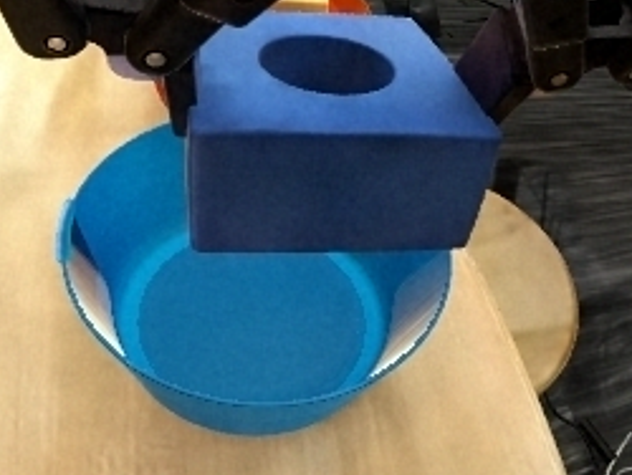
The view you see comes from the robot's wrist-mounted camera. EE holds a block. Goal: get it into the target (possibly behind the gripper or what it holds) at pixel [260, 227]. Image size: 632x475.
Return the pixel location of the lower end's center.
(311, 170)
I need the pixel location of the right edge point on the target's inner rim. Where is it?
(448, 248)
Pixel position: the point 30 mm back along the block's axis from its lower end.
(322, 82)
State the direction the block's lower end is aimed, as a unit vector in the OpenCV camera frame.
[0.01, 0.78, 0.63]
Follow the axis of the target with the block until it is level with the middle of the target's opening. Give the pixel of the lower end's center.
(307, 196)
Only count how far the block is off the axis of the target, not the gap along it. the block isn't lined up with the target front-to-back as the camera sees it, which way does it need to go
forward, toward the camera
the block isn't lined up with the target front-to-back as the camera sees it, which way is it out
back, away from the camera
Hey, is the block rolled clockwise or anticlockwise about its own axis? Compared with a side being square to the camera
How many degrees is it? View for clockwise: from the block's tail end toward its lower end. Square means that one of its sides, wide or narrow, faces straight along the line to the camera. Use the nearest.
Anticlockwise, 14 deg
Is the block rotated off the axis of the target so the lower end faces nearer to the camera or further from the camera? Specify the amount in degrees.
Nearer, 7 deg
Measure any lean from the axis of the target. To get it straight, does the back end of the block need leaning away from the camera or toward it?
Toward the camera
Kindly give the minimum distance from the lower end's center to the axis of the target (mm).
21 mm
